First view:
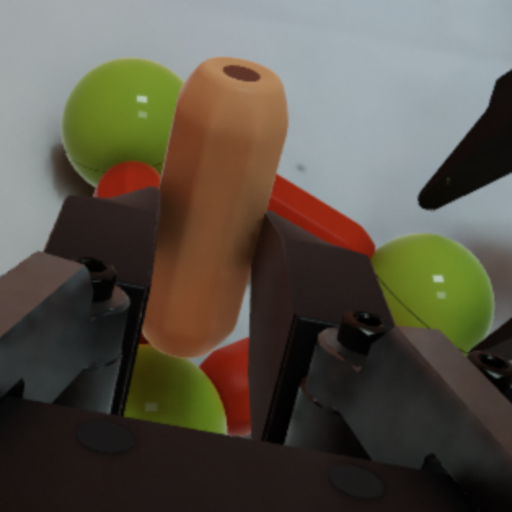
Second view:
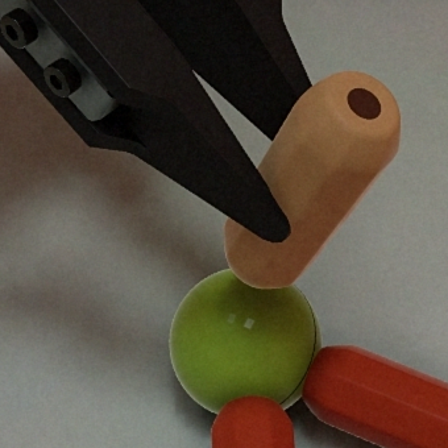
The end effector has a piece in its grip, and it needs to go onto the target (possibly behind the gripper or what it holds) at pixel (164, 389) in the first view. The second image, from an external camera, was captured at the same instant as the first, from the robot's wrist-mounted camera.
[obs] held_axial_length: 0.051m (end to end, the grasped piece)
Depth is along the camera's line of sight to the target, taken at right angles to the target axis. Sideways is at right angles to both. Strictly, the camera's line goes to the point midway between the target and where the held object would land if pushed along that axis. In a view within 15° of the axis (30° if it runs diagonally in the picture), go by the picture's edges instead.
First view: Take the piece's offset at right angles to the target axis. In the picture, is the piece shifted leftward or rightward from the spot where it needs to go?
It's shifted leftward.
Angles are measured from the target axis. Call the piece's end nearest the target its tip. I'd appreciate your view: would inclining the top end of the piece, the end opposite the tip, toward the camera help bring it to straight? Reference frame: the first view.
Yes
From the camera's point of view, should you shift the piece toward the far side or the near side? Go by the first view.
The near side
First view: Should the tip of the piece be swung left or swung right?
It should be swung left.
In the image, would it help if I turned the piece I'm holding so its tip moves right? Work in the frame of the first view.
No
